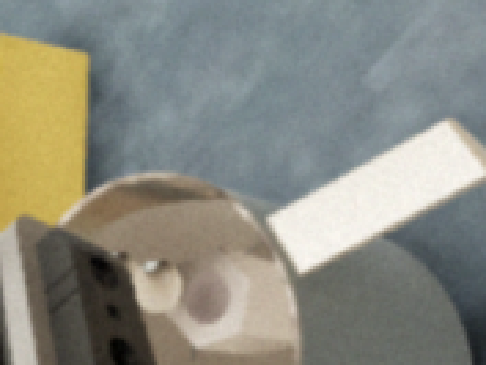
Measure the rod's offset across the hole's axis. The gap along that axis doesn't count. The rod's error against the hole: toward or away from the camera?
Away

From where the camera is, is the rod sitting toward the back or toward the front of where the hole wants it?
back
